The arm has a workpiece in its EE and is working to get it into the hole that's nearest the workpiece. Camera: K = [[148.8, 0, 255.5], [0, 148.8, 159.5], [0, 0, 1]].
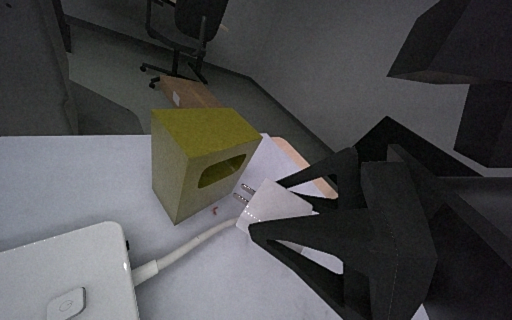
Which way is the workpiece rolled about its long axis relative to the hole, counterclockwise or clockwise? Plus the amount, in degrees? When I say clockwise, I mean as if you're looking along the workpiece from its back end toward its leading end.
counterclockwise, 6°

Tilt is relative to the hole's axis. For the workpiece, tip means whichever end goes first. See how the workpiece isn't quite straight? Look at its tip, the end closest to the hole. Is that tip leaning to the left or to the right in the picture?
Left

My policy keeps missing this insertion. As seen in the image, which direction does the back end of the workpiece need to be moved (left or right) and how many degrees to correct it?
Left, 16 degrees

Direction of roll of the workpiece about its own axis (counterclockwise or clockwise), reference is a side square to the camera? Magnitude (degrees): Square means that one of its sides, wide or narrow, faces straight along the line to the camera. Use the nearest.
clockwise, 35°

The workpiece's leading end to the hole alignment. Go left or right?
right

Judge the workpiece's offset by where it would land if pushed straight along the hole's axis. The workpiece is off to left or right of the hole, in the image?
Left

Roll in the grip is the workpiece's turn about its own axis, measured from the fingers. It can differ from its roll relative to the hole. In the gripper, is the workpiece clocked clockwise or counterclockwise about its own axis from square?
counterclockwise

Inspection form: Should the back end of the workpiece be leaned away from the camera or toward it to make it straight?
The back end should be leaned 5° toward the camera.

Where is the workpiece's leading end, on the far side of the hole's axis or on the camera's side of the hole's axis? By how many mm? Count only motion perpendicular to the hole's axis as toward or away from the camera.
Can't tell exactly from this view: somewhere between 1.0 mm to the camera's side and 9.0 mm to the far side. A closer look or another angle would help.

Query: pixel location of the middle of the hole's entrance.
[224, 170]

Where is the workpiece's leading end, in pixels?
[237, 189]

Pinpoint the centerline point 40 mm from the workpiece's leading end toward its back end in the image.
[275, 214]

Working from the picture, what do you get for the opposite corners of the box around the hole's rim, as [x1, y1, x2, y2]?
[197, 153, 246, 188]

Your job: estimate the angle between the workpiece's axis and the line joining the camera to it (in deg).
81°

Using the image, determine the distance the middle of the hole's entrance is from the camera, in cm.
14.2 cm

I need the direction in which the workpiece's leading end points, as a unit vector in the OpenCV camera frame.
[-0.84, -0.51, 0.16]

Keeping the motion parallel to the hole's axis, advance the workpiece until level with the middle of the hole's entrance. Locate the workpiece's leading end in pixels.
[223, 172]

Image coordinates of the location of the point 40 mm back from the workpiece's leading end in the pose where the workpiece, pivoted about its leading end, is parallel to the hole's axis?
[267, 225]

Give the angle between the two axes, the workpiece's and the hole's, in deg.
16°
